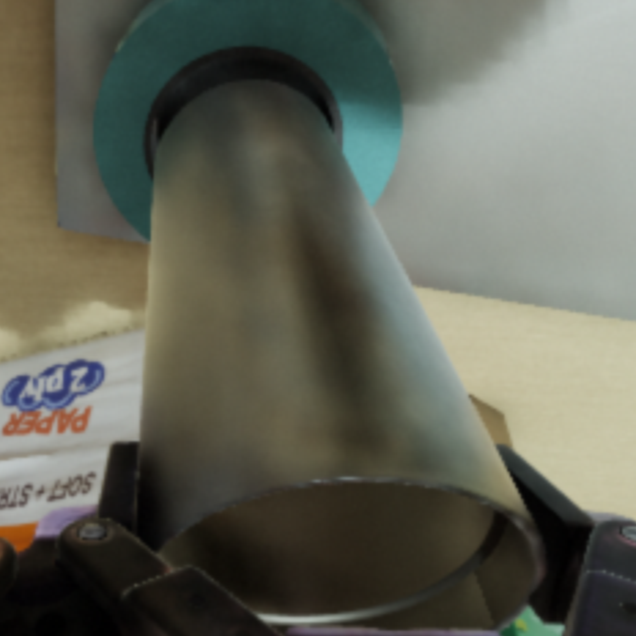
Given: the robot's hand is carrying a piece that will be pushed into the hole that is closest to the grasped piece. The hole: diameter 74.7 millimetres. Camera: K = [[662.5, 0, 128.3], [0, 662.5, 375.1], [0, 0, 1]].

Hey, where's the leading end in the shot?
(242, 169)

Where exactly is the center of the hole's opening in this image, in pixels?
(240, 149)

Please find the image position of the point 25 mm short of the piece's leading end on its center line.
(248, 199)

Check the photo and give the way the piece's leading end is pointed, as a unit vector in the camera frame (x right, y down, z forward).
[0.03, -0.68, 0.73]

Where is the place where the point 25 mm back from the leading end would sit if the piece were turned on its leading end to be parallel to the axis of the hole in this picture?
(239, 201)

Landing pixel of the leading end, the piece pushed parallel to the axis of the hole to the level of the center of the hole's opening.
(243, 158)

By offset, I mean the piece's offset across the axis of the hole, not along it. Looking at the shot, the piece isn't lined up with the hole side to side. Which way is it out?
Right

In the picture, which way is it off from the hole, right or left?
right

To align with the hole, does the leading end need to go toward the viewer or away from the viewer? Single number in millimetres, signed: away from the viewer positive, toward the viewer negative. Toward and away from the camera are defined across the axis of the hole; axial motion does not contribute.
-4.0

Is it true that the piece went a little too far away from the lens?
Yes

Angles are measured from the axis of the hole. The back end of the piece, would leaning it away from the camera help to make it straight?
Yes

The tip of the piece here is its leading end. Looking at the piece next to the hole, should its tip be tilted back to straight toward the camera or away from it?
Its tip should be tilted back toward the camera.

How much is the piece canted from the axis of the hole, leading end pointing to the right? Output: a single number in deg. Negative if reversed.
-8

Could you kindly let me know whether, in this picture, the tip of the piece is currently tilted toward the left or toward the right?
The tip is tilted toward the left.
